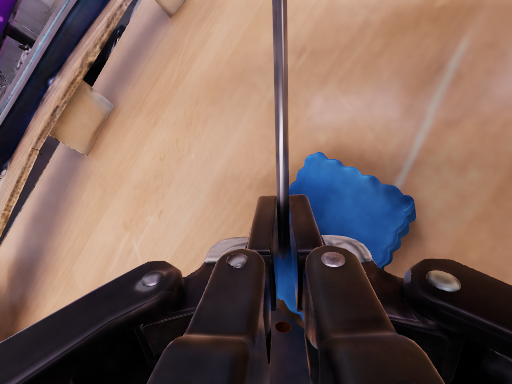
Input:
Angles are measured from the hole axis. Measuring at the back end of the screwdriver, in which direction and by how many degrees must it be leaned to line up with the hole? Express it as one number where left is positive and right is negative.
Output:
-3°
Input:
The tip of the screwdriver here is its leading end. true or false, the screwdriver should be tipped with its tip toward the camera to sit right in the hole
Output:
true
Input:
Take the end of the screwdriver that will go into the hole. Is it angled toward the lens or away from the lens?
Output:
Away from the lens
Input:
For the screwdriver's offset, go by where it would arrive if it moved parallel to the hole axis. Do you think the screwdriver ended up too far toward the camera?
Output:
No
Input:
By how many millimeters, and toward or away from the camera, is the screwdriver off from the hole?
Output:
2.0 mm away from the camera.
